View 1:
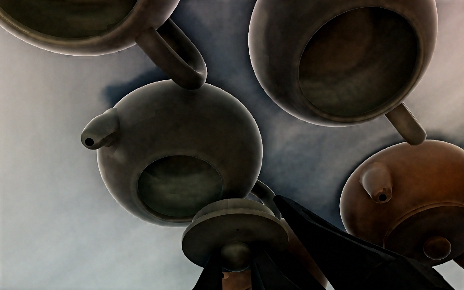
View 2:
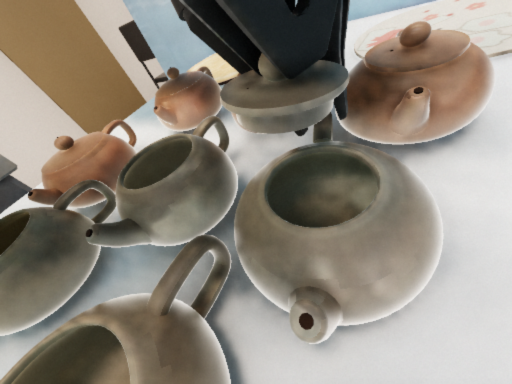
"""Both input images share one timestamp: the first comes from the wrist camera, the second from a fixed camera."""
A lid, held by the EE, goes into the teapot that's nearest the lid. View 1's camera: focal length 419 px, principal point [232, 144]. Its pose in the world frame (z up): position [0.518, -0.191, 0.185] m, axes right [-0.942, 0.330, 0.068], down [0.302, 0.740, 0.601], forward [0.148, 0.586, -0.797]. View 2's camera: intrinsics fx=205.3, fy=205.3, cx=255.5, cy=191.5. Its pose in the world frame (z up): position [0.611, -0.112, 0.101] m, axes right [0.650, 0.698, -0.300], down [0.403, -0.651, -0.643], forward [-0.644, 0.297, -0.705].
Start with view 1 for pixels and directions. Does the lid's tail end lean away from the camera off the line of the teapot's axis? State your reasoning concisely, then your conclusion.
Leading end at [233, 223]
20 mm back along its center line: [236, 266]
If it were straight, that would be at [237, 262]
The difference has a component of 4.2 px away from the camera
At about 1.6 px/mm, that's 4.2 / 1.6 = 2.6 mm
Its tail end leans asin(2.6 / 20) = 7° that way, so its leading end points toward the camera
Final answer: yes
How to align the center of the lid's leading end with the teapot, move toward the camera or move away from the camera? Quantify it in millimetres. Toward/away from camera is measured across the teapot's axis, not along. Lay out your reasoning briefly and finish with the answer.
View 1: leading end at [233, 223], teapot at [180, 189]
View 2: leading end at [283, 109], teapot at [316, 181]
Let g be the gap along the axis, d the offset away from view 1's camera, and s the offset to the right in view 1
s ≈ 23.1 mm
In view 1 it looks 13.8 mm out along the axis: 0.68 g + 0.73 d - 0.06 s = 13.8
In view 2 it looks -8.7 mm across the axis (right is positive): 0.88 d - 0.47 s = -8.7
Solving: g = 19.7 mm, d = 2.5 mm
Final answer: toward, 2.5 mm
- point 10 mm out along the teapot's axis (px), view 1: [179, 205]
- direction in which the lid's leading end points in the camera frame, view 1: [-0.05, -0.70, 0.71]
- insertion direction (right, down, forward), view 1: [-0.07, -0.60, 0.80]
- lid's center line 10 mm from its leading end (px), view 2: [280, 81]
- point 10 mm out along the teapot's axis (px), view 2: [313, 160]
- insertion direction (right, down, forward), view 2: [0.30, 0.64, 0.70]
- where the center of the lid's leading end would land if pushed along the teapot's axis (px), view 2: [292, 149]
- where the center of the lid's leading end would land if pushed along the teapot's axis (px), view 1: [230, 192]
